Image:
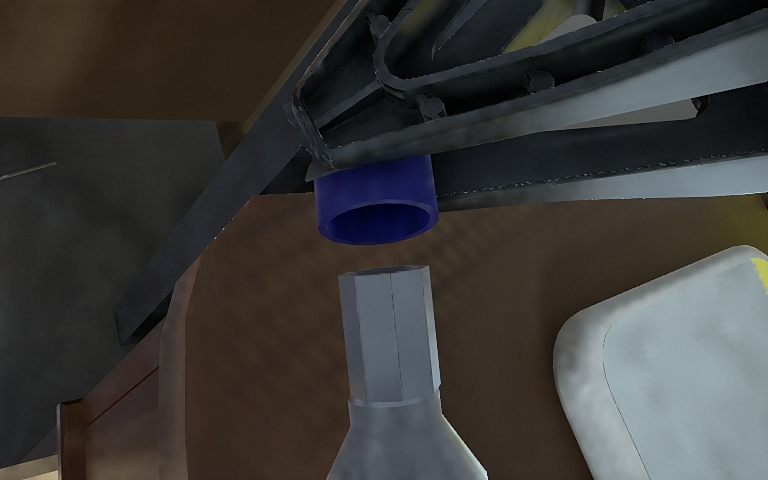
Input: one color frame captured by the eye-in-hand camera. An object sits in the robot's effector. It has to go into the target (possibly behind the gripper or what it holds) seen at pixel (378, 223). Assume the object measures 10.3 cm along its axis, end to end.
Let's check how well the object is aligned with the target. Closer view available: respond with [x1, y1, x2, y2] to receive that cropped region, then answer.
[190, 20, 650, 480]
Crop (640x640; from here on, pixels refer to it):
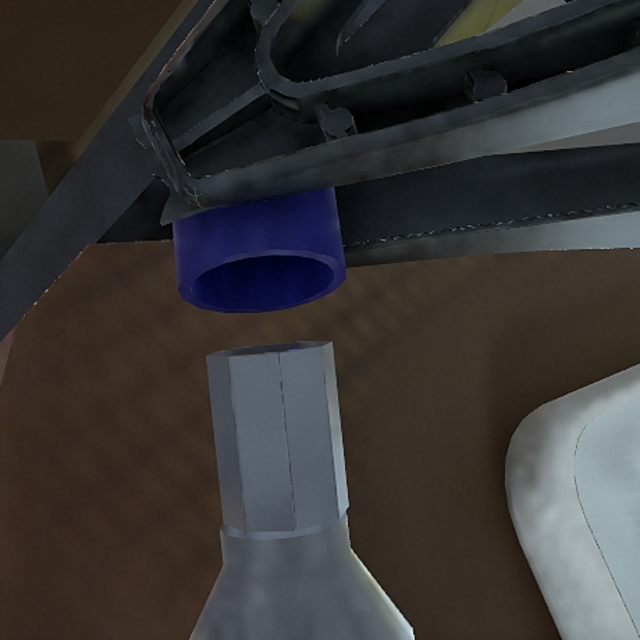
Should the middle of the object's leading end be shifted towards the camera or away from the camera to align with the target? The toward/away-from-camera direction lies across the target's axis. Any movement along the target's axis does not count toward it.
towards
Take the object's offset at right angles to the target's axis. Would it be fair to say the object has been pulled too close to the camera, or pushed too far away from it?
pushed
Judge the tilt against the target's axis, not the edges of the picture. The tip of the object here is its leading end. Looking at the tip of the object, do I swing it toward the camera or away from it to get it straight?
Away
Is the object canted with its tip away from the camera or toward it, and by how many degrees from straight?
Tip toward the camera, 21.8°
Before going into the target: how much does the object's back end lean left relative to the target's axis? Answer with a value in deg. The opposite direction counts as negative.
-0.1
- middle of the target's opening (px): [262, 283]
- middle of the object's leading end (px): [269, 348]
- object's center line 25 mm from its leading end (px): [293, 575]
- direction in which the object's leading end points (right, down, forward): [-0.11, -0.99, -0.04]
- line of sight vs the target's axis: 68.9°
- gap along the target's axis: 5.8 mm
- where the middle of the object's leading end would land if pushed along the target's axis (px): [264, 298]
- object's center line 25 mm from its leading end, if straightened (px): [294, 587]
